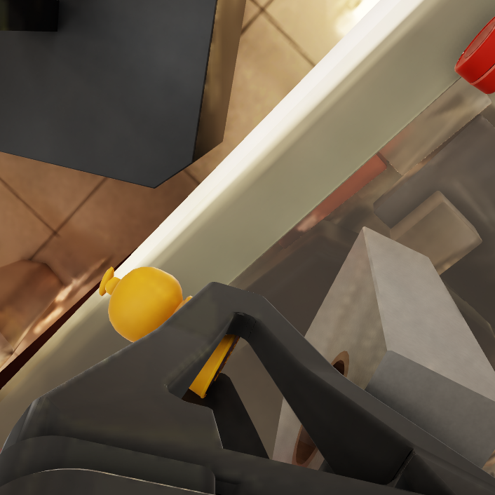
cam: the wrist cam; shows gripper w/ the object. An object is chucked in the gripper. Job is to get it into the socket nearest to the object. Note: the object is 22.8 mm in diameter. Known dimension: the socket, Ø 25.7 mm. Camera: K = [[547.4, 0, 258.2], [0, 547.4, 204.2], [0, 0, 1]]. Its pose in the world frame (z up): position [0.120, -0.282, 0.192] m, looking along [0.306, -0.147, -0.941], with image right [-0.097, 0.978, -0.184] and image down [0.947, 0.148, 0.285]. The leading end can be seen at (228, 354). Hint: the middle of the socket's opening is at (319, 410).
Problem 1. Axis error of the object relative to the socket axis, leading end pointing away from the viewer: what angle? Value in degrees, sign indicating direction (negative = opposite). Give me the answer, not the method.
-4
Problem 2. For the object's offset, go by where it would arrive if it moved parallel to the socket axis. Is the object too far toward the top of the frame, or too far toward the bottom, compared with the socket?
Too far toward the top
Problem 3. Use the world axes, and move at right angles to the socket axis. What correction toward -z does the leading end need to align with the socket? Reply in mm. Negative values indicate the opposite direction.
+0.2
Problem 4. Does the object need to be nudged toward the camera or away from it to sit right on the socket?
Away from it
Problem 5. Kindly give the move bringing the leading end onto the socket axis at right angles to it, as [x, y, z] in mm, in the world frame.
[2.6, -0.9, -0.2]
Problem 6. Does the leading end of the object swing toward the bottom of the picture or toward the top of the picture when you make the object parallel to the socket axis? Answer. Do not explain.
Up
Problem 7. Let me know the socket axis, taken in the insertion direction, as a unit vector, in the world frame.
[0.32, 0.95, 0.00]
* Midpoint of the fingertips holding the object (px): (217, 334)
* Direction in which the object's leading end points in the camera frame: [0.87, 0.48, -0.13]
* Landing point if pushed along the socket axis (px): (324, 402)
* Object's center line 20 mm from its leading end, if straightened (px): (153, 316)
